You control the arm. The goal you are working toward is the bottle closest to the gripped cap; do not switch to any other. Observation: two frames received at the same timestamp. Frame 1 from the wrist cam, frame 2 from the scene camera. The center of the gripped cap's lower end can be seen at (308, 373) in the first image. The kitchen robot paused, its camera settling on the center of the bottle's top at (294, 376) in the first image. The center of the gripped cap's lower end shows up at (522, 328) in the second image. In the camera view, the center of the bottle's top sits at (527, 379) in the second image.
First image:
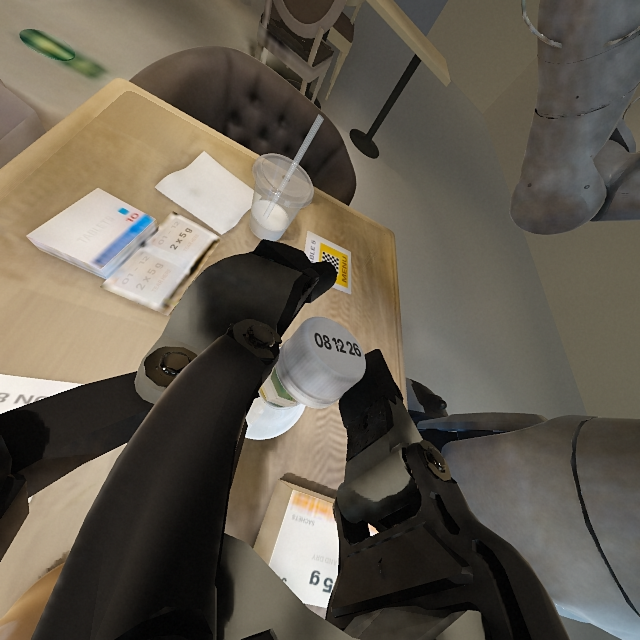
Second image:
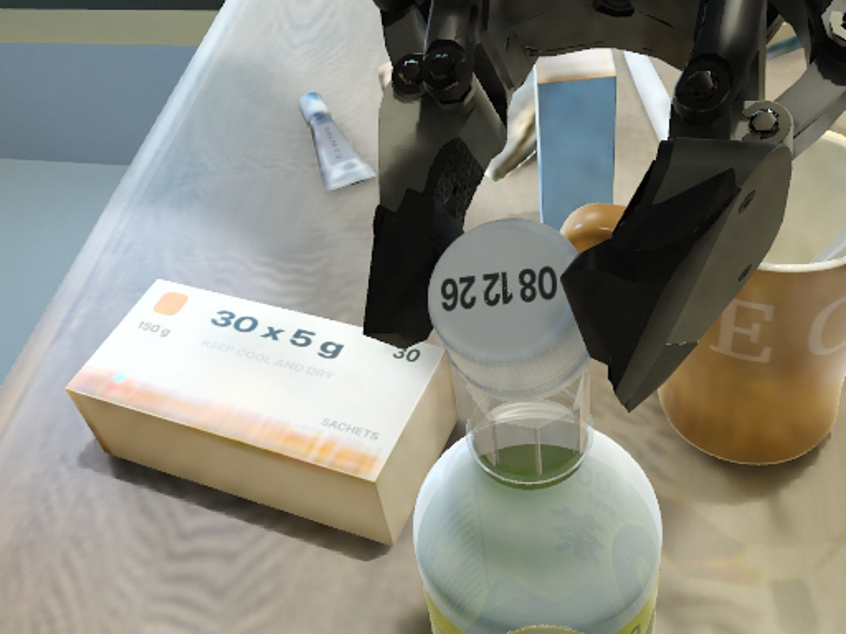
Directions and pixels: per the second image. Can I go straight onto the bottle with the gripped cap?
Not yet. Swing the gripped cap's rear end 8° right and 22° away from the camera, pivoting on its leading end. Then guide it straight on.

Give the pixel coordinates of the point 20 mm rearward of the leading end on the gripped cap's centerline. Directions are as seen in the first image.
(334, 345)

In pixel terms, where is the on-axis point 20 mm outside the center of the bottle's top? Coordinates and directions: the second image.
(522, 314)

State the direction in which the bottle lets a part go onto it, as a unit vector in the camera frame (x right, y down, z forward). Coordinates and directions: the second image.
[0.12, 0.70, 0.71]

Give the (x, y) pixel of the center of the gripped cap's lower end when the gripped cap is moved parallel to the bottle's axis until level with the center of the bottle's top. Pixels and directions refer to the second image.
(526, 377)

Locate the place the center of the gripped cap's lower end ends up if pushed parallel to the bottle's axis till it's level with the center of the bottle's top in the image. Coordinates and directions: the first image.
(295, 377)
